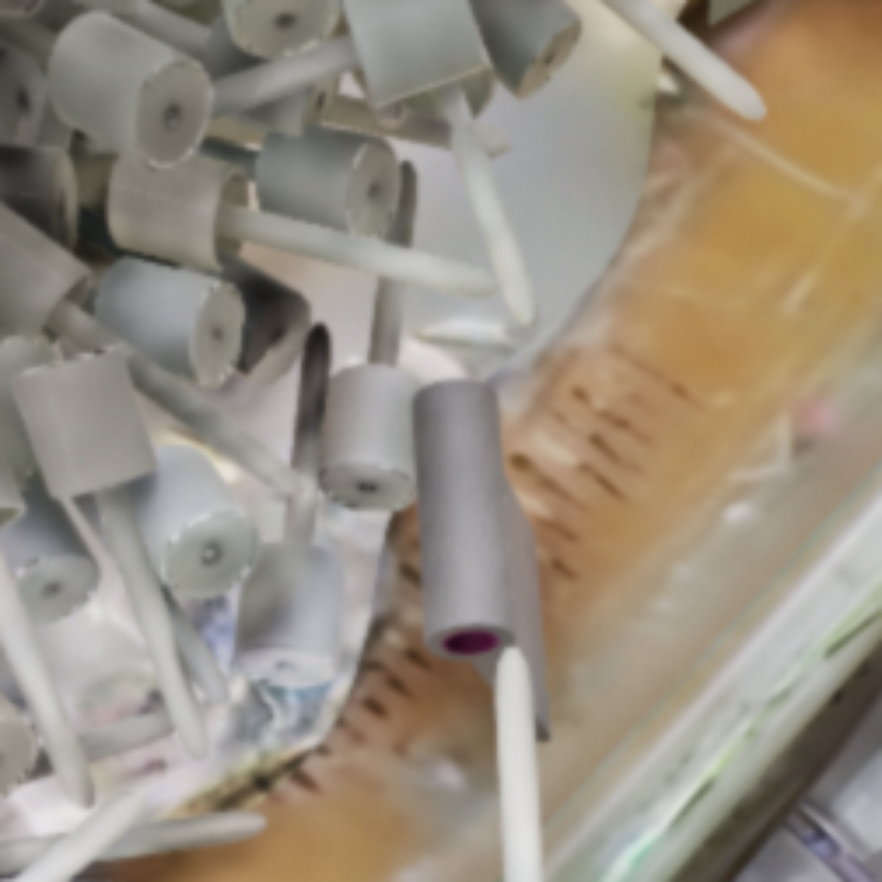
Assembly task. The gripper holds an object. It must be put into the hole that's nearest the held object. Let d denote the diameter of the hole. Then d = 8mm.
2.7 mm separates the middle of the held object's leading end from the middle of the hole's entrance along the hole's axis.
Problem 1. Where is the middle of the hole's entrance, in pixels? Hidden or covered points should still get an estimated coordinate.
[470, 643]

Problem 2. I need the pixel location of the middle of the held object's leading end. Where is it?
[511, 647]

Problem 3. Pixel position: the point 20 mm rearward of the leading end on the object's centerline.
[518, 769]

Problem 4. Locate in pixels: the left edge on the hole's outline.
[445, 644]

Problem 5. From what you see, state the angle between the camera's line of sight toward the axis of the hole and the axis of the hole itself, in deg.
66.3

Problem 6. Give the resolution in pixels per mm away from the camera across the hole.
2.6

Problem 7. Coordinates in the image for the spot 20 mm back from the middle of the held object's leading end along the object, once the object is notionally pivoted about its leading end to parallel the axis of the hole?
[520, 768]

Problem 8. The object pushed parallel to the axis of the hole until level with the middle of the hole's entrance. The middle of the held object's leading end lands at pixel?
[510, 632]

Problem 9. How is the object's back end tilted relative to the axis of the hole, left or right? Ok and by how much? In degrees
1.0° left

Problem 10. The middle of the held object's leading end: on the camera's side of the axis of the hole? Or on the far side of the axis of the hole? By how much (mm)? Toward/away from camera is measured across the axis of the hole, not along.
3.1 mm to the camera's side
